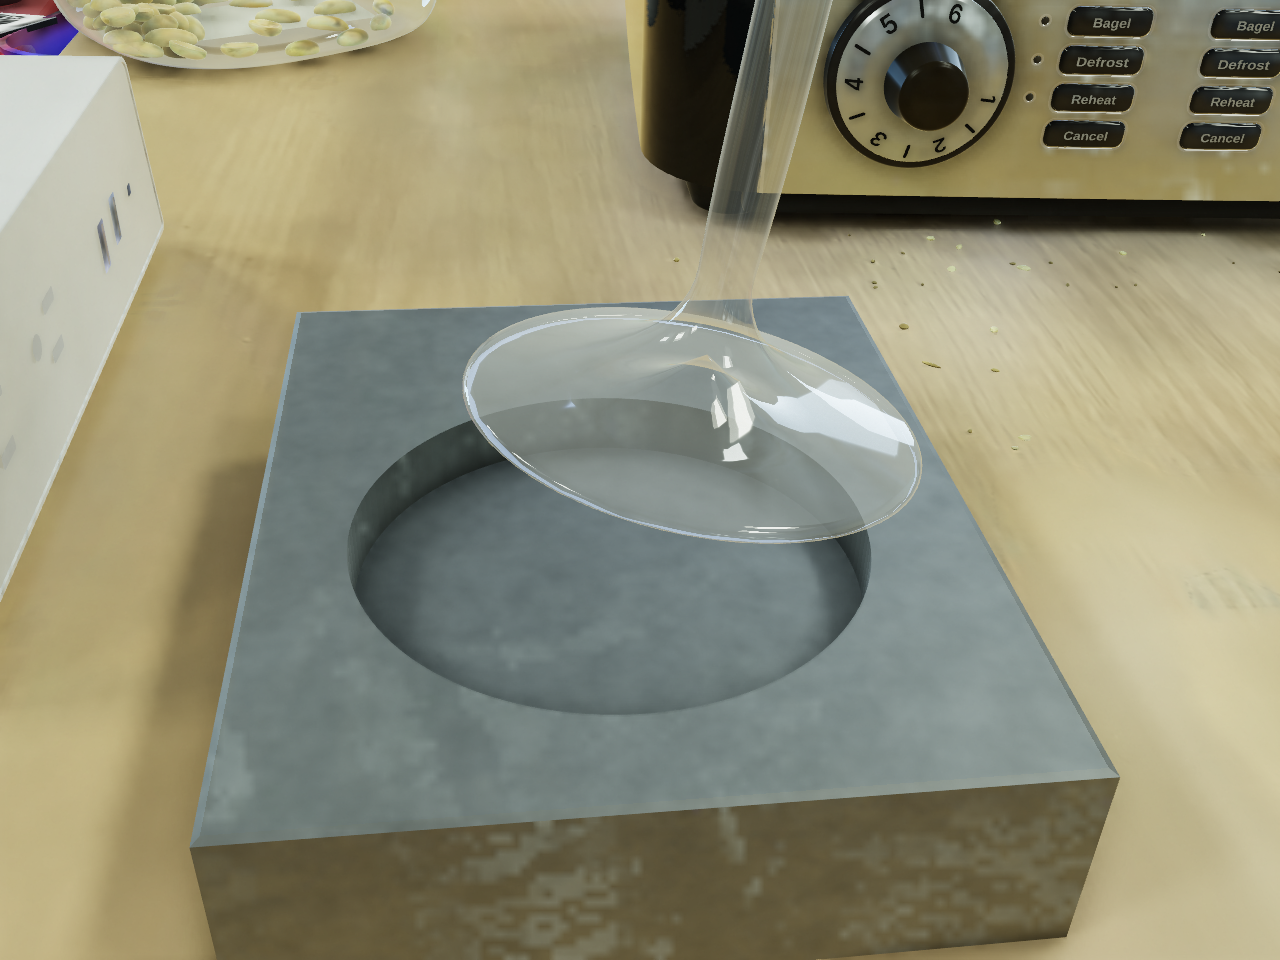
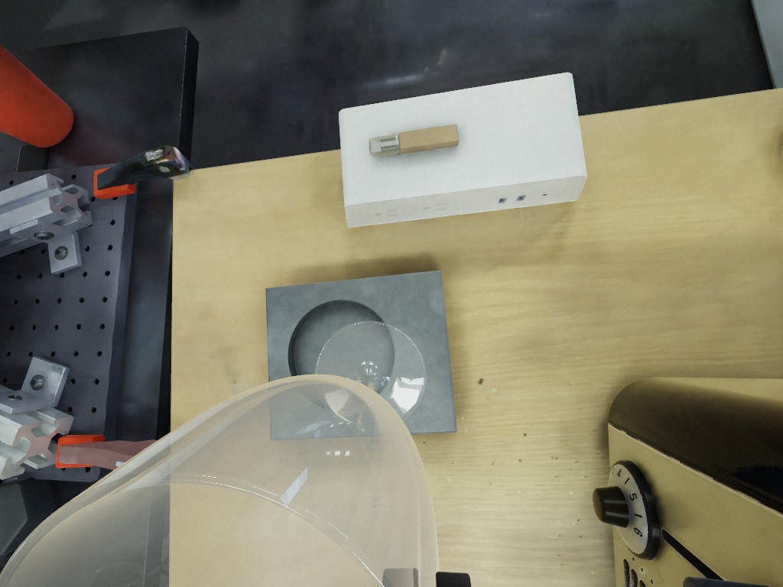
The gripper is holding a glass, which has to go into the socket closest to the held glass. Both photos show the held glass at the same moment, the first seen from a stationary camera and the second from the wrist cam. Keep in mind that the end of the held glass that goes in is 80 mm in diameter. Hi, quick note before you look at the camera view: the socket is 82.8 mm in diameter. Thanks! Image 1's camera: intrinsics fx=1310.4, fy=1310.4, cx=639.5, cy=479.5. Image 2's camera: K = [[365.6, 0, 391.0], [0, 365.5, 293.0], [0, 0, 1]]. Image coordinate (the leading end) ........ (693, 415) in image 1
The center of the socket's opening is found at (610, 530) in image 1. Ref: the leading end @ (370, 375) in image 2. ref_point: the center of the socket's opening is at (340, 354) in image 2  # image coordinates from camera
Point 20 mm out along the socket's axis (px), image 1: (612, 424)
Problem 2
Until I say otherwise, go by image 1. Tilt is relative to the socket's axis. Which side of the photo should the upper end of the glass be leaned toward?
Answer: The left.
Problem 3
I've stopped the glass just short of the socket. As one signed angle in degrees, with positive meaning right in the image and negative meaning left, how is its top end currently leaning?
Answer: 9°
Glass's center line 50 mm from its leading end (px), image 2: (358, 398)
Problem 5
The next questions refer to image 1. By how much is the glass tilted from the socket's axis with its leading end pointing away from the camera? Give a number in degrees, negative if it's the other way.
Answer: -4
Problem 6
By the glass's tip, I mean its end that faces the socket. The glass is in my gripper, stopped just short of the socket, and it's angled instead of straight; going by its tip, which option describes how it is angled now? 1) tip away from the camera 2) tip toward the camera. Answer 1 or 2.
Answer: 2
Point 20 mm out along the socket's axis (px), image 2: (332, 355)
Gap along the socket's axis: 6.5 mm
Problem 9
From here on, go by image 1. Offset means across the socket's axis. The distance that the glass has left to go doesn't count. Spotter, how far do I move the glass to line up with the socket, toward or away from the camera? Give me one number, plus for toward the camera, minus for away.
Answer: +25.6 mm
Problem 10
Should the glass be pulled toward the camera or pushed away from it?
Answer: pulled
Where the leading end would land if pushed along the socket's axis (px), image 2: (371, 375)
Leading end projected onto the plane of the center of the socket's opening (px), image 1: (691, 447)
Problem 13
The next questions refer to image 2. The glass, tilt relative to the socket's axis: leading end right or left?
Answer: Left
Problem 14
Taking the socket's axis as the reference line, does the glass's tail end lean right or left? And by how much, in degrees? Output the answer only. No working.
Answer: Right, 3°
